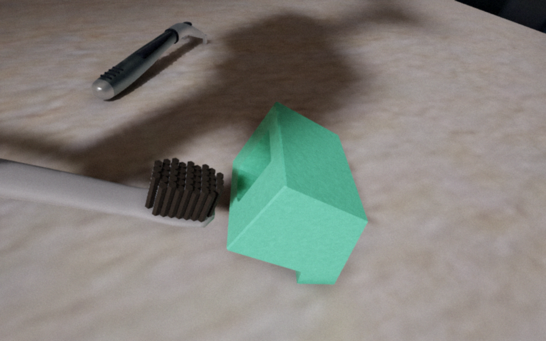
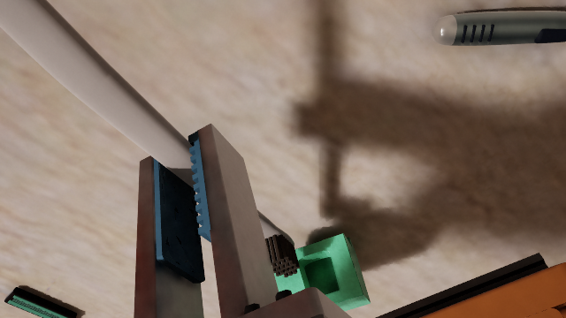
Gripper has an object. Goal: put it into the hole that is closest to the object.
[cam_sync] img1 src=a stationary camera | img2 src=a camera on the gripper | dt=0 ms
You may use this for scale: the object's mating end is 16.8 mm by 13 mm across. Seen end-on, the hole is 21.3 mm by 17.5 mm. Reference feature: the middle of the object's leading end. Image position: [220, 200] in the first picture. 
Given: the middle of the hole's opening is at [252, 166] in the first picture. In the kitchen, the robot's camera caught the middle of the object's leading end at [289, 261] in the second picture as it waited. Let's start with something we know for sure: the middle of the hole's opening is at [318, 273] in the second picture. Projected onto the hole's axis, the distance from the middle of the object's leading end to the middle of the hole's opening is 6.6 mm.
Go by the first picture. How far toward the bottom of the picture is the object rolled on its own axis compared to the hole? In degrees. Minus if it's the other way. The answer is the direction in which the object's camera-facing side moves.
-2

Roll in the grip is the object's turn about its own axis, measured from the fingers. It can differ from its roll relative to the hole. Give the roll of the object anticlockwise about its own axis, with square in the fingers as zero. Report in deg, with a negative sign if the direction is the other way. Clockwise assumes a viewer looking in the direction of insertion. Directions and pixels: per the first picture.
-2

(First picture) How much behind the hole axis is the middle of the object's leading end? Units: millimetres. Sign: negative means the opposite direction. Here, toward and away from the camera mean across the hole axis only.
-2.6

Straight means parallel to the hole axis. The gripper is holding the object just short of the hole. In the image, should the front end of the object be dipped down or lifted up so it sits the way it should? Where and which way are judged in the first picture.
down

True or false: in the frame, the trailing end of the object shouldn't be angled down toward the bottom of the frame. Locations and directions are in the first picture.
True

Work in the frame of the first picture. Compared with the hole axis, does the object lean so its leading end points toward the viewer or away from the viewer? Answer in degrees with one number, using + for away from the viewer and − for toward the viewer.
-3

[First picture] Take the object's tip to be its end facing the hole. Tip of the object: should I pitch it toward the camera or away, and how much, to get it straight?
Away, 3°

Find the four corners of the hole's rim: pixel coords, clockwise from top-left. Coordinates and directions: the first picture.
[268, 127], [271, 162], [236, 204], [238, 168]

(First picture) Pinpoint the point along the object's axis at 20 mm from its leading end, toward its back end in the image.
[151, 188]

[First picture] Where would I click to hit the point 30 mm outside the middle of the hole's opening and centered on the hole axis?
[163, 127]

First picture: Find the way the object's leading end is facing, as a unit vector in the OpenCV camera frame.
[0.91, 0.20, 0.37]

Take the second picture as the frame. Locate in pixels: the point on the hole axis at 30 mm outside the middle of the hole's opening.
[302, 260]

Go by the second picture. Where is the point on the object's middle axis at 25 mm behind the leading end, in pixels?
[267, 241]

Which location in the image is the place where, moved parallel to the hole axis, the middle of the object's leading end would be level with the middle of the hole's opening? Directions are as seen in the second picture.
[293, 264]

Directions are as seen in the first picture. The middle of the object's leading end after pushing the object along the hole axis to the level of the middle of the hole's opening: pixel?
[238, 207]
